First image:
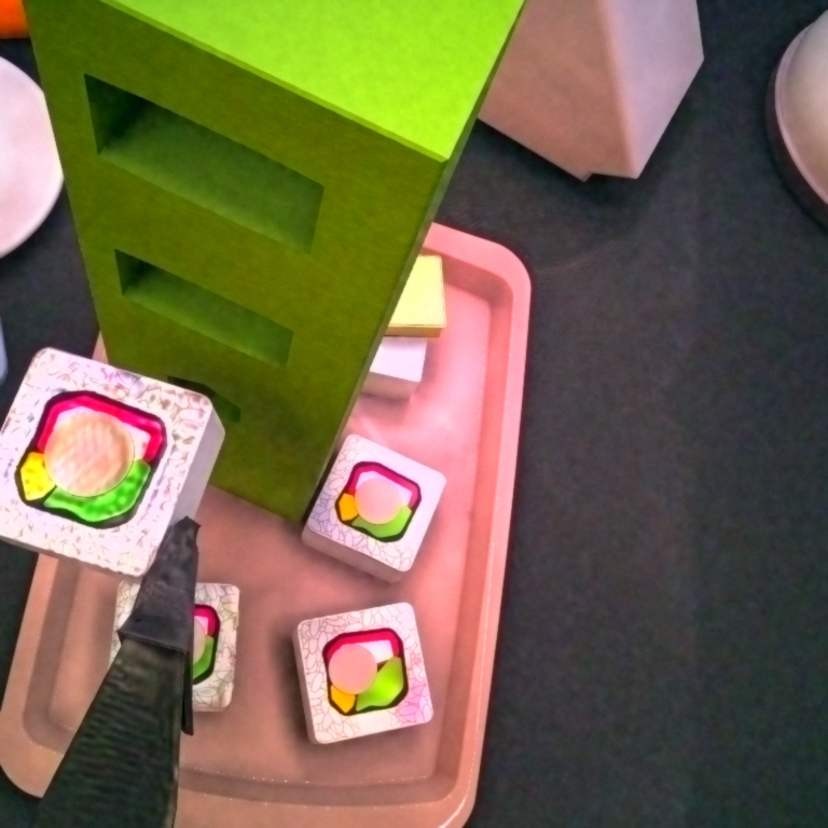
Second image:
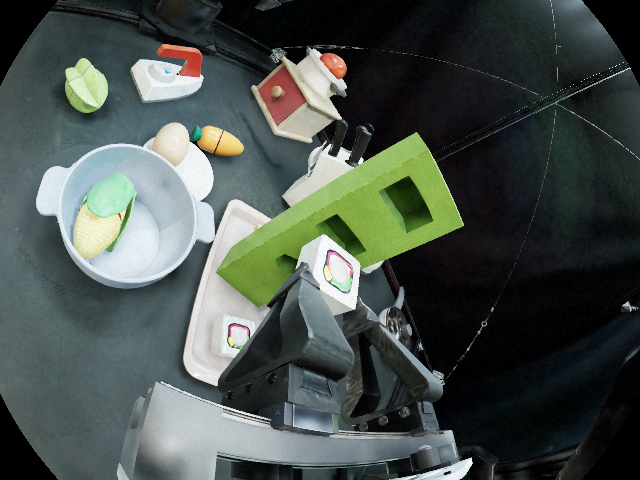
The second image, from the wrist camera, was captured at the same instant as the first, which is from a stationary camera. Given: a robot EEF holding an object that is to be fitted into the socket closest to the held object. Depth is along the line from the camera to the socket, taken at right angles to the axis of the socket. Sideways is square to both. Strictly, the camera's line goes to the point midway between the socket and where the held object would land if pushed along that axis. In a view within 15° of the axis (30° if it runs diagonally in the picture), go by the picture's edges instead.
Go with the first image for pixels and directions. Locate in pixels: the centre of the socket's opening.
(204, 312)
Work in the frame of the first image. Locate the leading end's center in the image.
(138, 385)
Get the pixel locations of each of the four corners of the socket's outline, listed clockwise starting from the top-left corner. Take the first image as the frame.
(113, 246), (294, 329), (285, 372), (122, 297)
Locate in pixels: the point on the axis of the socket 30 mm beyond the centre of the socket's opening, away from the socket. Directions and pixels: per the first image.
(137, 433)
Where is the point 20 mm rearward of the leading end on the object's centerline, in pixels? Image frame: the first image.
(101, 476)
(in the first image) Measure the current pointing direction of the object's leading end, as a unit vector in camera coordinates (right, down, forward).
[0.29, -0.91, 0.28]
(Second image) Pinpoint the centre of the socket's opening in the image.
(340, 239)
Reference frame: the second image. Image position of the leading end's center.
(332, 253)
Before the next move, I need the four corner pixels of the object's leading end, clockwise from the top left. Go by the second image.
(303, 245), (323, 232), (360, 262), (339, 271)
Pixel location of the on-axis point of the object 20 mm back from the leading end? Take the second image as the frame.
(327, 278)
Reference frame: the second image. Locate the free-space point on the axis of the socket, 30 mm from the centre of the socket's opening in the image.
(334, 267)
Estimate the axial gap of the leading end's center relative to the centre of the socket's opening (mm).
20.7
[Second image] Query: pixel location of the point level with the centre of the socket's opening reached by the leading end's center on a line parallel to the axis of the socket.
(336, 235)
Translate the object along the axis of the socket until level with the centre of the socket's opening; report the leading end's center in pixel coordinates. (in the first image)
(184, 304)
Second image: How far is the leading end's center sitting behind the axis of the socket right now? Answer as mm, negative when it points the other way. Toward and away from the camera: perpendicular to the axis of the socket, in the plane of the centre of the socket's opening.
-3.1
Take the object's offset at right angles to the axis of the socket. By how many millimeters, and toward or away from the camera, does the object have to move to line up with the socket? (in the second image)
3.1 mm away from the camera.
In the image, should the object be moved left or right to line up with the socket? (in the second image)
Right
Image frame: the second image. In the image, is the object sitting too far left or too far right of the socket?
Left
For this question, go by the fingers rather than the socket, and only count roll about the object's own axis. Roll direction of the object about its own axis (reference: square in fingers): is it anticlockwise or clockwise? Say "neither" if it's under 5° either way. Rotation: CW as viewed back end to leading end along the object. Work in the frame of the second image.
neither
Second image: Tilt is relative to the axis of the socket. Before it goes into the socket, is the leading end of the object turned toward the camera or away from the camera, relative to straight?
toward
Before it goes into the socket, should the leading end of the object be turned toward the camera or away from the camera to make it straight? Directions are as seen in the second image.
away
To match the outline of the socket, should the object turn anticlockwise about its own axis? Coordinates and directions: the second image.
No
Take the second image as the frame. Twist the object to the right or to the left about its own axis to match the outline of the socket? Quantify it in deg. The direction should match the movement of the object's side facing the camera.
7° right
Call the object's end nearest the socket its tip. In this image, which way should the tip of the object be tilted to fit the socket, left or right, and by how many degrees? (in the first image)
Right, 7 degrees
